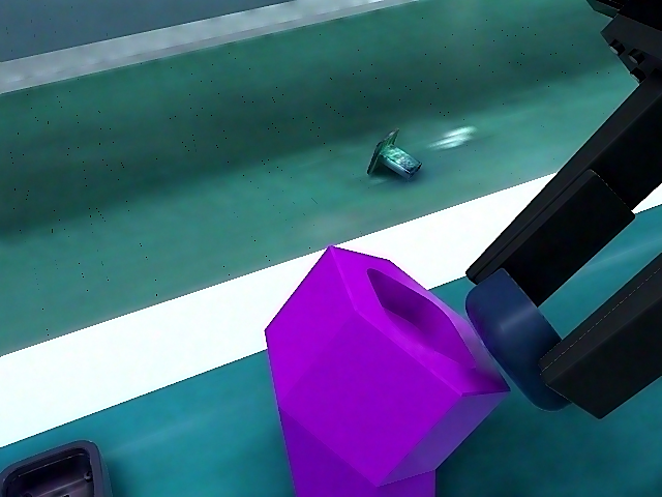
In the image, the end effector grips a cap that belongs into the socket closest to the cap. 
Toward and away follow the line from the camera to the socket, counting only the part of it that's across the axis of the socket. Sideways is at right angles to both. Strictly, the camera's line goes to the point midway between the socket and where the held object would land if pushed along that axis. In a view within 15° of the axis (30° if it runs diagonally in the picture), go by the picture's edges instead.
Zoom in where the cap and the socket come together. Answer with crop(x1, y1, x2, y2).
crop(272, 107, 662, 497)
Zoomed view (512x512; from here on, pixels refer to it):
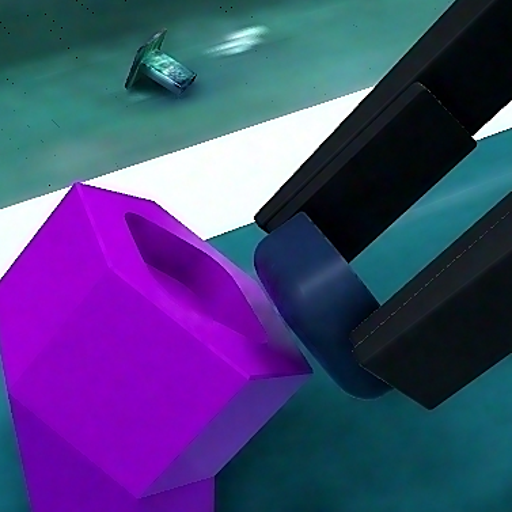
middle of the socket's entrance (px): (194, 275)
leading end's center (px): (296, 330)
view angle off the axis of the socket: 73°
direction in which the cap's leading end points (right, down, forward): [-0.78, 0.60, 0.16]
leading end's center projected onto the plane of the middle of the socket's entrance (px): (277, 350)
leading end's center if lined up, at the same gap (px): (212, 254)
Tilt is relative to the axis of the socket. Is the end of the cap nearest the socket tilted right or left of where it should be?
left
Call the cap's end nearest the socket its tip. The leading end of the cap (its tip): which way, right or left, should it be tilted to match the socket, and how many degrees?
Right, 12°
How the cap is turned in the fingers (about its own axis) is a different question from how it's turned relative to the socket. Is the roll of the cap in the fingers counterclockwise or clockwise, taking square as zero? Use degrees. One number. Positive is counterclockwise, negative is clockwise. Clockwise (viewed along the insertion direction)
-19
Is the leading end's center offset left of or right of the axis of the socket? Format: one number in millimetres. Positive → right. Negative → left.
+22
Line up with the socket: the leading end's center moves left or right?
left
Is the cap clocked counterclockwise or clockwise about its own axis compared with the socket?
clockwise
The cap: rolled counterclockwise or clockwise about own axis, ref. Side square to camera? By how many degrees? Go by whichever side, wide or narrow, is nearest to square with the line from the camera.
32° counterclockwise
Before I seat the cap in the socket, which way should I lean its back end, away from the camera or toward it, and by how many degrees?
Toward the camera, by 11 degrees.
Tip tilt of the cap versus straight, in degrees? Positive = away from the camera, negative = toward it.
-11°
